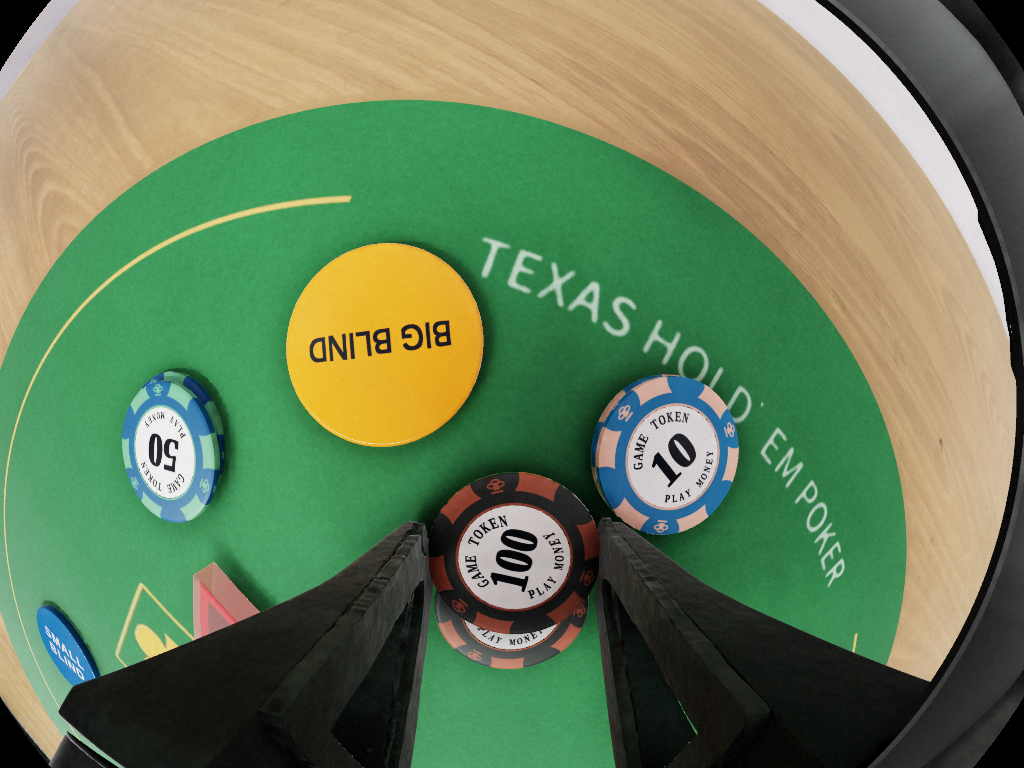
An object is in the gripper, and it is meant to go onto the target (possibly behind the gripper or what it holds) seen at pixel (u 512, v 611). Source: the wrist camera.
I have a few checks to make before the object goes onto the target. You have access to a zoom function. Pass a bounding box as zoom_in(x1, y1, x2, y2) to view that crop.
zoom_in(290, 140, 830, 680)
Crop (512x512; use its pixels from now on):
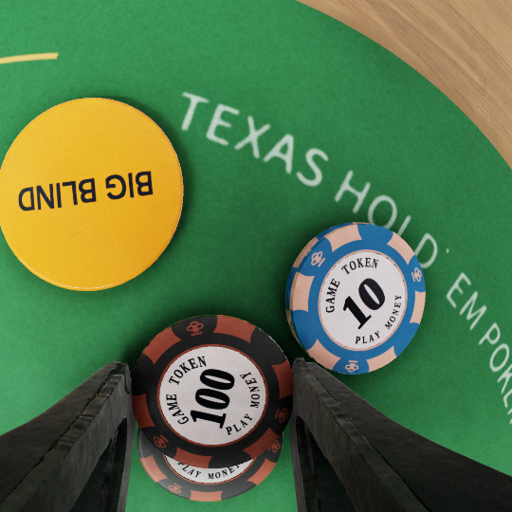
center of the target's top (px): [211, 446]
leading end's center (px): [212, 393]
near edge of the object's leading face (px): [199, 315]
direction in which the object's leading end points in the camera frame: [0.00, 0.11, 0.99]
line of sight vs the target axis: 30°
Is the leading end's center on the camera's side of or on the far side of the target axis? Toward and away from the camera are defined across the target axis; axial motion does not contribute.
camera's side
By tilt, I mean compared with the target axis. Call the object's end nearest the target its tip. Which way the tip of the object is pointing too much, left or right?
It points too much to the right.
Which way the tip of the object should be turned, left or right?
It should be turned to the left.
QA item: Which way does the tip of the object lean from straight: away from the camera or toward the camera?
The tip leans 6° away from the camera.
